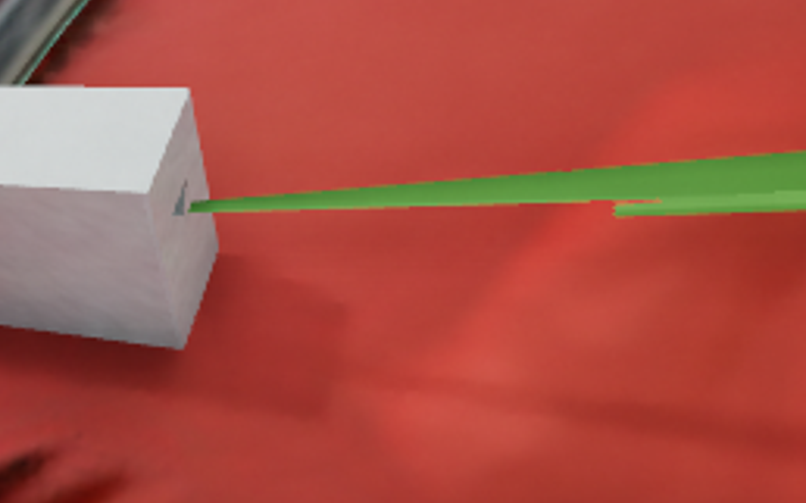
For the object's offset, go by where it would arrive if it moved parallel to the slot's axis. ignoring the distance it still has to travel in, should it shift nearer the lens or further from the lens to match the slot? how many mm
further from the lens, 3.6 mm
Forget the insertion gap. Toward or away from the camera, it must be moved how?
Away from the camera
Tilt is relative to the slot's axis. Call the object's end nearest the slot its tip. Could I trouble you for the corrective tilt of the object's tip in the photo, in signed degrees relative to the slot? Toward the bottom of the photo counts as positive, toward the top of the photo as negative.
-6°
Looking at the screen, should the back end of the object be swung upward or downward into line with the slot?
downward
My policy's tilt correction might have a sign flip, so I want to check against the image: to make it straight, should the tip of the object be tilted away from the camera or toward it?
The tip should be tilted toward the camera.
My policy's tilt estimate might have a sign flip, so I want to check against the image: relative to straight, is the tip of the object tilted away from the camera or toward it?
The tip is tilted away from the camera.
